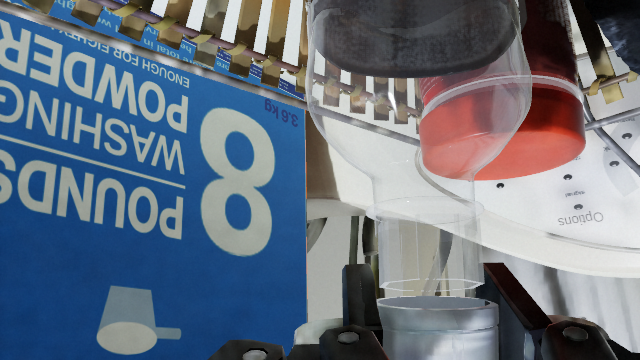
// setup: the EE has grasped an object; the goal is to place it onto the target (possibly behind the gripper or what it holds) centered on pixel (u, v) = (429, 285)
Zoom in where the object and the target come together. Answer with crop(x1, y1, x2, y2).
crop(330, 140, 550, 360)
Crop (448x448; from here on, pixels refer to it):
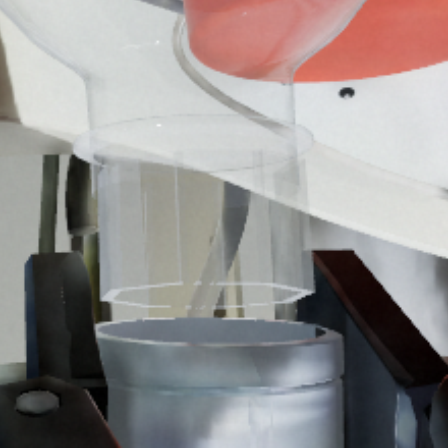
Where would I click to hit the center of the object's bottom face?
(209, 329)
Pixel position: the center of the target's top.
(203, 296)
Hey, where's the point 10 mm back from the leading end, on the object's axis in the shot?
(210, 414)
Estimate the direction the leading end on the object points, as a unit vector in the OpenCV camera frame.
[0.00, -1.00, 0.09]
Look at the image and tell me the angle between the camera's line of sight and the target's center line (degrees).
82.9 degrees
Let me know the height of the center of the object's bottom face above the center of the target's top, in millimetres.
4.5 mm
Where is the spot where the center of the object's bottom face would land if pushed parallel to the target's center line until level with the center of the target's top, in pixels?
(207, 292)
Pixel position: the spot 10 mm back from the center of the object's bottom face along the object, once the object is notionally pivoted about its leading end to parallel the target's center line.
(213, 415)
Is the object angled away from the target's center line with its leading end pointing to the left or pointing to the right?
right
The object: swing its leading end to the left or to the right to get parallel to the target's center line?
left
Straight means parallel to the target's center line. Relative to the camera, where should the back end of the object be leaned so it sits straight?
Toward the camera
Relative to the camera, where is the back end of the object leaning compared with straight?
Away from the camera
